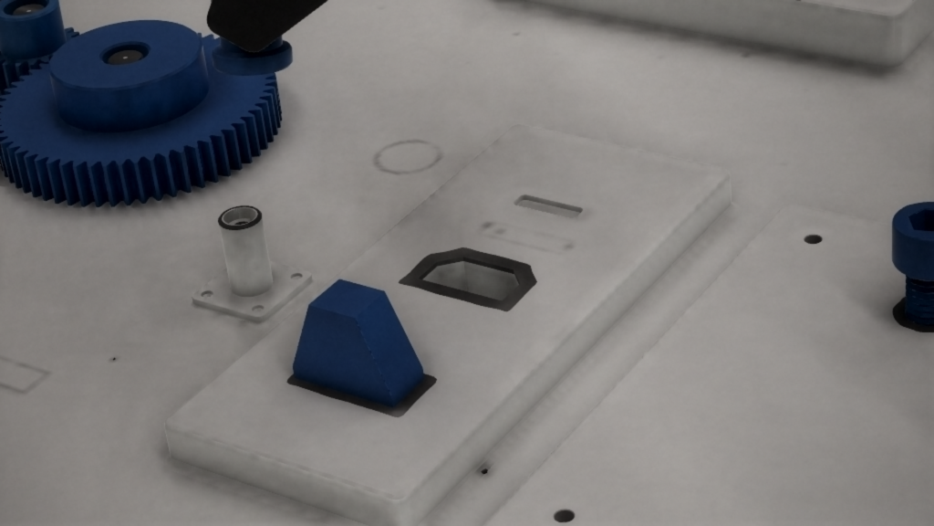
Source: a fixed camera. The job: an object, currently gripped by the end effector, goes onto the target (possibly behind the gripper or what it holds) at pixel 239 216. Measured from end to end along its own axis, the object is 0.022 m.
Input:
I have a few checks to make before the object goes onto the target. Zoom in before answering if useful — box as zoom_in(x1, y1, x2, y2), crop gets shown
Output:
zoom_in(170, 50, 440, 320)
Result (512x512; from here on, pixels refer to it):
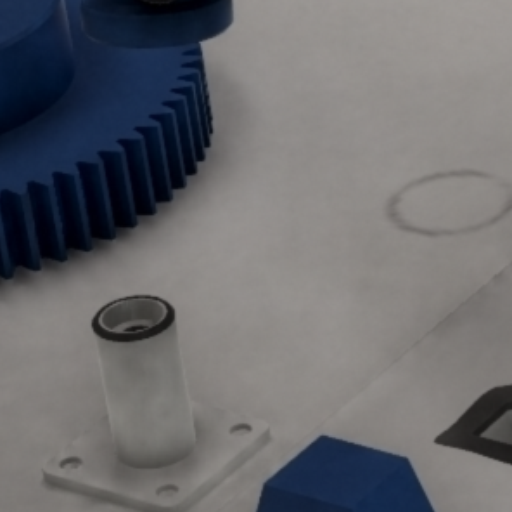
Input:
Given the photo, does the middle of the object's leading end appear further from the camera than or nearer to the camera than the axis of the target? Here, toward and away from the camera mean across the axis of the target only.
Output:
Further
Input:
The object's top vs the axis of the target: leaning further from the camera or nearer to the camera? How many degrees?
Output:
Further, 10°
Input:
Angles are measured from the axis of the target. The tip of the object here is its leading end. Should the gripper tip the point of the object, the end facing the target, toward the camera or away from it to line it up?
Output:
Away from it
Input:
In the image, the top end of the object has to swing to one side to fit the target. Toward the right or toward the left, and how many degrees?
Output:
Toward the left, 6°
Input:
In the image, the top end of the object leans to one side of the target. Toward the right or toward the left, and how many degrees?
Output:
Toward the right, 6°
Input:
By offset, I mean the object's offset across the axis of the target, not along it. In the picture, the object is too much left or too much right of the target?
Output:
Too much right
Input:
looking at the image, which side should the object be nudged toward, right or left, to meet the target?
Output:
left
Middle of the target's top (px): [132, 315]
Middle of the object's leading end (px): [158, 28]
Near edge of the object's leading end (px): [163, 49]
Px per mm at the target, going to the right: 10.0
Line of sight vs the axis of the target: 61°
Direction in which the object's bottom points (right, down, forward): [0.03, 0.93, 0.36]
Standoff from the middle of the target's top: 29.2 mm
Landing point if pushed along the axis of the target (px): [202, 288]
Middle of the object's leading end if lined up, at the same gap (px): [85, 54]
